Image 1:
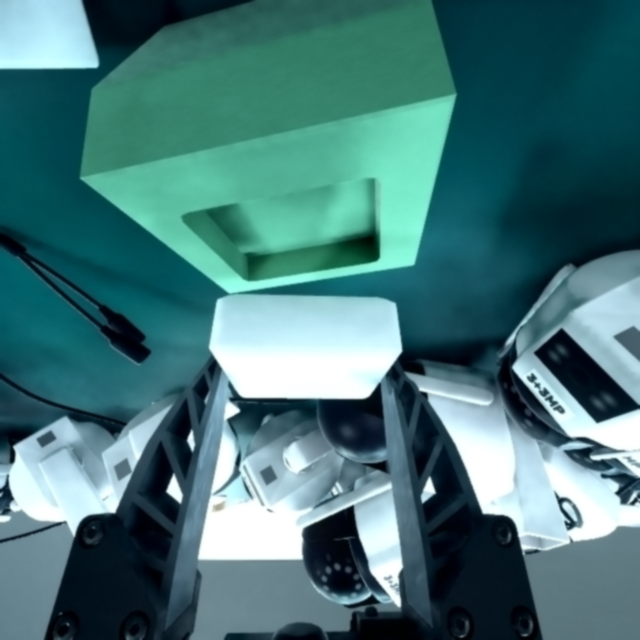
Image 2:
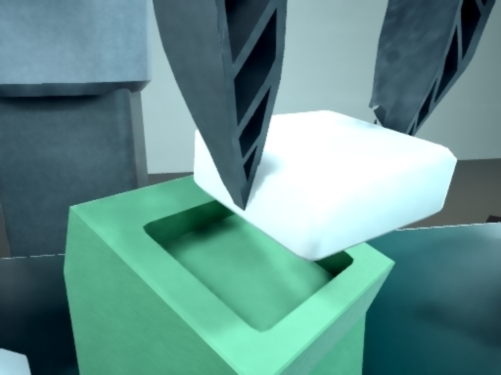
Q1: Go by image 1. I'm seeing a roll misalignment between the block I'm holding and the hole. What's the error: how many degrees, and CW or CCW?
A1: 14° CW
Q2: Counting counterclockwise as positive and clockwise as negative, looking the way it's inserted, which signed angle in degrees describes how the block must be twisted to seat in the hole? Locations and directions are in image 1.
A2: 14°
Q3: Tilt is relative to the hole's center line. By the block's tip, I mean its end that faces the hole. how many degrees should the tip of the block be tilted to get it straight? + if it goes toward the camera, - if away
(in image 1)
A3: +12°
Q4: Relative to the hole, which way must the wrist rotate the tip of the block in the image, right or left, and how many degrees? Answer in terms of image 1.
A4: Left, 5 degrees
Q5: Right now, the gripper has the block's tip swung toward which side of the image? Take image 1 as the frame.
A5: Right
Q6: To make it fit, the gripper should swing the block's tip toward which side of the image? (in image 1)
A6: Left
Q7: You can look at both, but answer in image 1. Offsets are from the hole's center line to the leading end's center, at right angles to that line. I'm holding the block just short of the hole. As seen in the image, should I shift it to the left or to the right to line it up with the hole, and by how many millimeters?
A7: To the left, 1 mm
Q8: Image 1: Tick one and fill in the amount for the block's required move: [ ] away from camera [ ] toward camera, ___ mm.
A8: Toward camera, 15 mm
